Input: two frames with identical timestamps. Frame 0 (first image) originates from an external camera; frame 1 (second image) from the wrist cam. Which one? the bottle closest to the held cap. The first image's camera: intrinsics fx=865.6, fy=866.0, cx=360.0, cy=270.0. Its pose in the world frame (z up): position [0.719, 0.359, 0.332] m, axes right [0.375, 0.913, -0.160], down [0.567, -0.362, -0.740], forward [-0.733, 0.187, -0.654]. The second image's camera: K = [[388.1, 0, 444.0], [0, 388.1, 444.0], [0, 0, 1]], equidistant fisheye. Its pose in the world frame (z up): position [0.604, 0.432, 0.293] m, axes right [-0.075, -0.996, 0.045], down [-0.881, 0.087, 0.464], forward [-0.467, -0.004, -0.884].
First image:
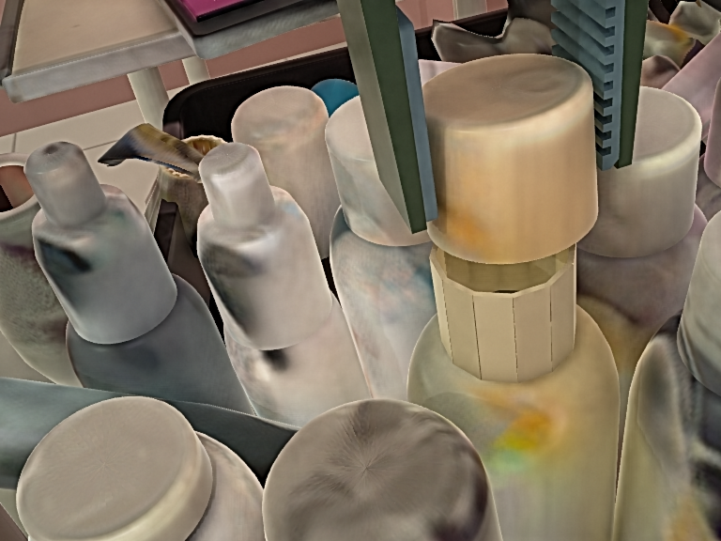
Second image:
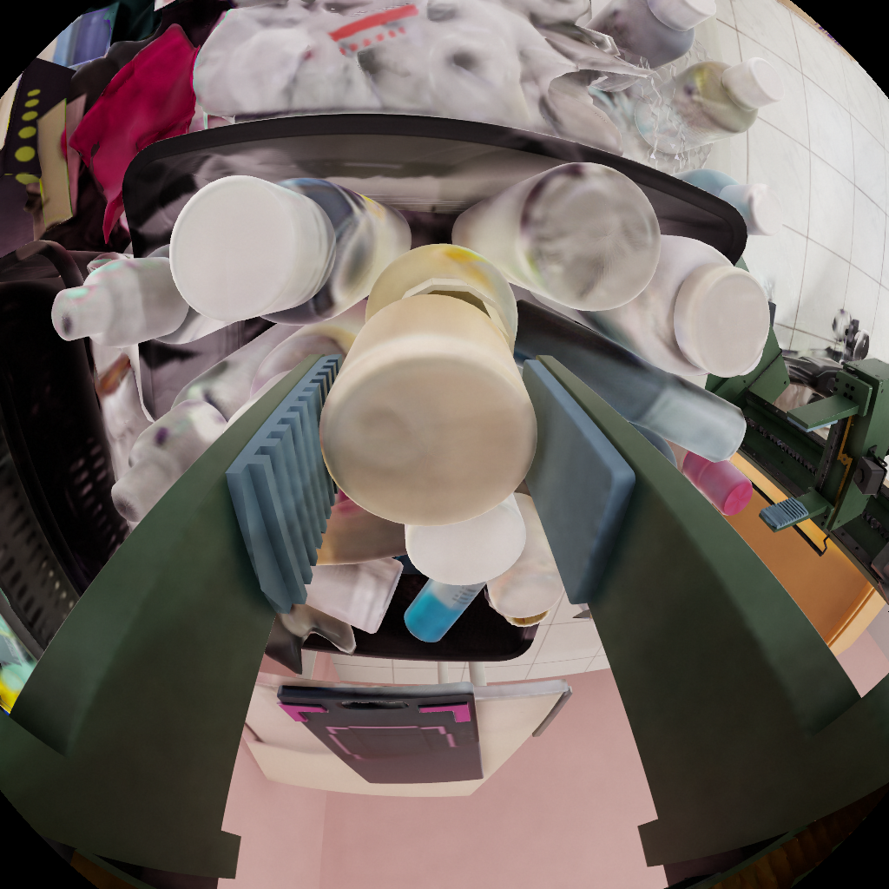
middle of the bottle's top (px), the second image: (448, 351)
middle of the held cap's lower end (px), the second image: (430, 374)
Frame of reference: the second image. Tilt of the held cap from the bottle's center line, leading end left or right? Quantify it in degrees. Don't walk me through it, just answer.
right, 1 degree
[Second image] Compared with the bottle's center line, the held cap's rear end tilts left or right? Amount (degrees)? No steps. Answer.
left, 1 degree
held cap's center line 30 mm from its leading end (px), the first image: (497, 98)
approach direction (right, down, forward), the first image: [0.16, 0.74, 0.65]
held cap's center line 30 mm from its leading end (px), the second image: (431, 445)
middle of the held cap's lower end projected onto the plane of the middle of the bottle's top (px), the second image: (430, 369)
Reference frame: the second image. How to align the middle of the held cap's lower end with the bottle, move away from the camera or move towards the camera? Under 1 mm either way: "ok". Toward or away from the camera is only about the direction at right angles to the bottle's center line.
towards
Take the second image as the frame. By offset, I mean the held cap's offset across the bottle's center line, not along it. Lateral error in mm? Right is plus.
-5.0 mm
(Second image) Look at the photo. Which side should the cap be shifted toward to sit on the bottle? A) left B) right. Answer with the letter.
B
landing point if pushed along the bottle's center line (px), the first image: (511, 230)
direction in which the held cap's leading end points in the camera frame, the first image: [0.19, 0.81, 0.56]
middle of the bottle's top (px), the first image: (502, 247)
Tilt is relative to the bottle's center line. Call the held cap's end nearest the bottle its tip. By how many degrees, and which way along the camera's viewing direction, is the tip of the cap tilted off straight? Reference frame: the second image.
7° toward the camera
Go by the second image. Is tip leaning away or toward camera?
toward
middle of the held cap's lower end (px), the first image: (510, 216)
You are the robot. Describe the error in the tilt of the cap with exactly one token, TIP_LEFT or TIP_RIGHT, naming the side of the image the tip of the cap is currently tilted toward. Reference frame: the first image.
TIP_RIGHT
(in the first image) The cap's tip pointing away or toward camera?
toward
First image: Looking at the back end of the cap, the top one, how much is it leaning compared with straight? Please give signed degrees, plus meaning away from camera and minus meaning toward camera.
+7°
